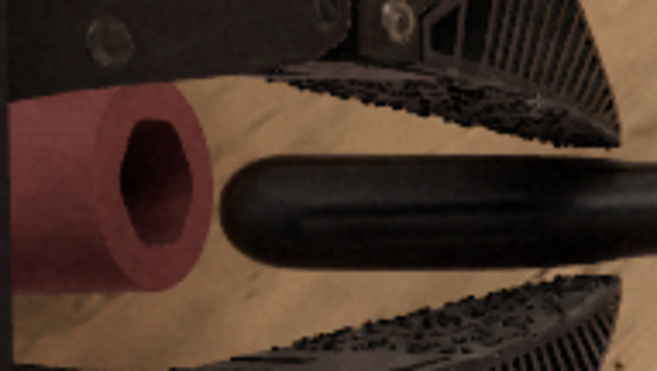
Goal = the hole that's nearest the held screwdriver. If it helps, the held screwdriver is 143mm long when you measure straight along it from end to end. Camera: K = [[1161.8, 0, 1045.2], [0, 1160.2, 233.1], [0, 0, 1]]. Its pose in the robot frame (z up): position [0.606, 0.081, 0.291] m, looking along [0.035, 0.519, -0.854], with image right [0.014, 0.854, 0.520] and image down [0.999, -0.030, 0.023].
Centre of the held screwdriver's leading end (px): [225, 210]
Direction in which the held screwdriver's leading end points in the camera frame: [-0.98, 0.01, -0.20]
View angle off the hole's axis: 64°
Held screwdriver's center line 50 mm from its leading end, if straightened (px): [554, 206]
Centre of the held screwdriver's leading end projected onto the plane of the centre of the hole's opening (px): [129, 212]
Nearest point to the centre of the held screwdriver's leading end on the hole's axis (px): [249, 182]
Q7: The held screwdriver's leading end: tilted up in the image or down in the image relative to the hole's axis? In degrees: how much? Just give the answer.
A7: Up, 1°
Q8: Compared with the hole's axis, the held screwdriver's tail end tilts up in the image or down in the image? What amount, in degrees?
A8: Down, 1°
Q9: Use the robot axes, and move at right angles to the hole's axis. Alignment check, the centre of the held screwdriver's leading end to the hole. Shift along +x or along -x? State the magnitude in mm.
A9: -x, 4.8 mm
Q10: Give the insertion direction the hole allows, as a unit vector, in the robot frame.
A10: [0.00, -0.94, -0.35]
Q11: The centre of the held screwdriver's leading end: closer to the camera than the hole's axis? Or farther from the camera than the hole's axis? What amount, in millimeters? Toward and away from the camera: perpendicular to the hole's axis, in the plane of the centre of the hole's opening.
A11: Closer, 8.4 mm
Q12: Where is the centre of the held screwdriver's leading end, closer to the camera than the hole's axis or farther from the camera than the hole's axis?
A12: Closer
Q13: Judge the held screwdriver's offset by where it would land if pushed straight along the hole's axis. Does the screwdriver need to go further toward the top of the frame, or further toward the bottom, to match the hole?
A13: Further toward the top
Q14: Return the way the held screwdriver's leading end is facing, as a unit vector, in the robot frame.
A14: [-0.01, -0.94, -0.33]
